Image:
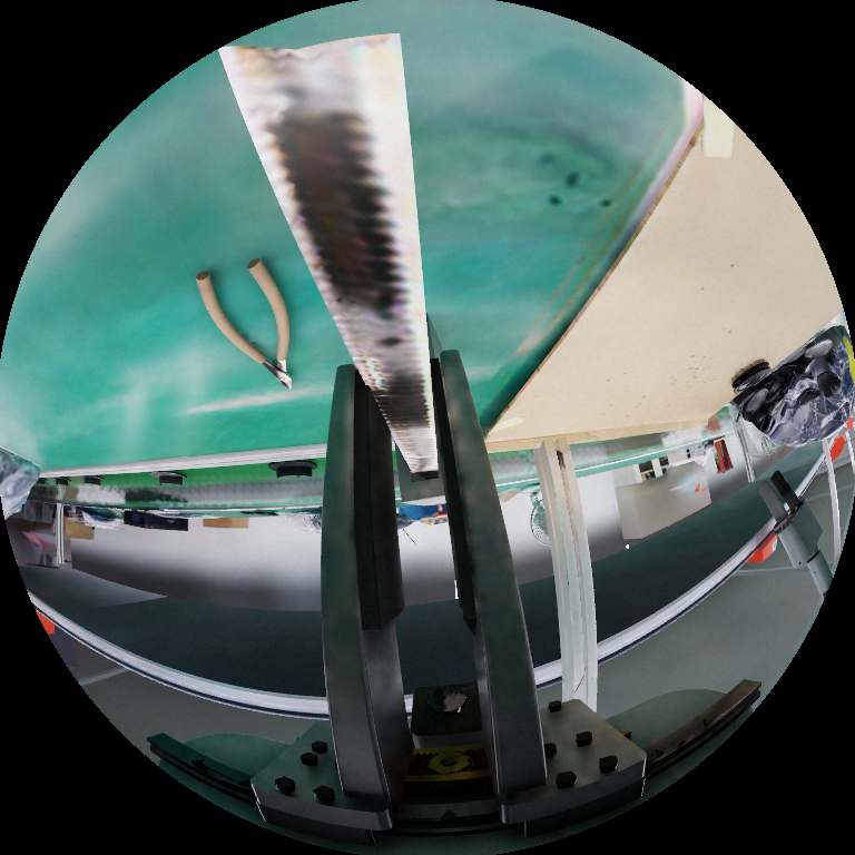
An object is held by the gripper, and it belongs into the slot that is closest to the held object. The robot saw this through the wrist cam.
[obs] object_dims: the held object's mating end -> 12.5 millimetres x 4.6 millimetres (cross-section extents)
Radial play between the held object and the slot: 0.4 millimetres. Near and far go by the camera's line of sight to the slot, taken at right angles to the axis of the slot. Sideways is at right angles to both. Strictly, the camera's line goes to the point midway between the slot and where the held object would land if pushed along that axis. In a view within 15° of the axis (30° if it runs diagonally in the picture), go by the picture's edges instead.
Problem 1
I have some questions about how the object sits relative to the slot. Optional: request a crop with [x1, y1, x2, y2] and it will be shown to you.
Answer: [360, 400, 480, 520]
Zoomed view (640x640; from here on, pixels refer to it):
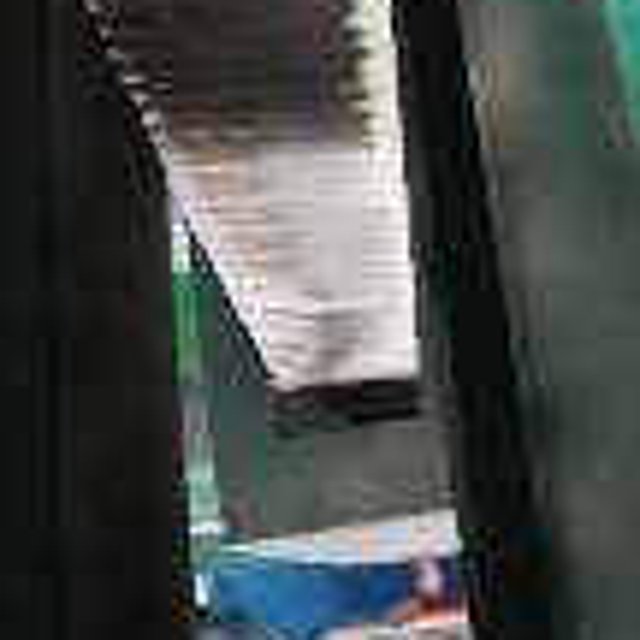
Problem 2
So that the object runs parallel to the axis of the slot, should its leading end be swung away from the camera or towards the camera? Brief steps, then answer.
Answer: Leading end at [346, 353]
50 mm back along its center line: [291, 139]
If it were straight, that would be at [109, 211]
The difference has a component of 115.0 px towards the camera
At about 15.86 px/mm, that's 115.0 / 15.86 = 7.3 mm
Its back end leans asin(7.3 / 50) = 8° that way, so its leading end points away from the camera
=> Towards
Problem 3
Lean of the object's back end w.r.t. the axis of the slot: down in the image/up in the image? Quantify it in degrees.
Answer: 10° up
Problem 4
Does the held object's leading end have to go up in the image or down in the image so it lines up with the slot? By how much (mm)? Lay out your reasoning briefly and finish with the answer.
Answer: Leading end at [346, 353], slot at [343, 399]
Gap along the axis ≈ 2.7 mm
Pushed straight in, it lands at [354, 358]
Its miss has a component of 40.7 px up in the image
Scale that way ≈ 11.39 px/mm
Offset = 40.7 / 11.39 = 3.6 mm
=> 3.6 mm down
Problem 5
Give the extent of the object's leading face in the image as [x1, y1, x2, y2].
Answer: [278, 321, 417, 387]
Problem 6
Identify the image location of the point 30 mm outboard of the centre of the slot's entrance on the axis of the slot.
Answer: [226, 341]
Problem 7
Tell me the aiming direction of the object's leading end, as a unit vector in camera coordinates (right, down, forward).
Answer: [0.05, 0.36, 0.93]
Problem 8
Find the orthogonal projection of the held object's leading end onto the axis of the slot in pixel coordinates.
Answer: [335, 395]
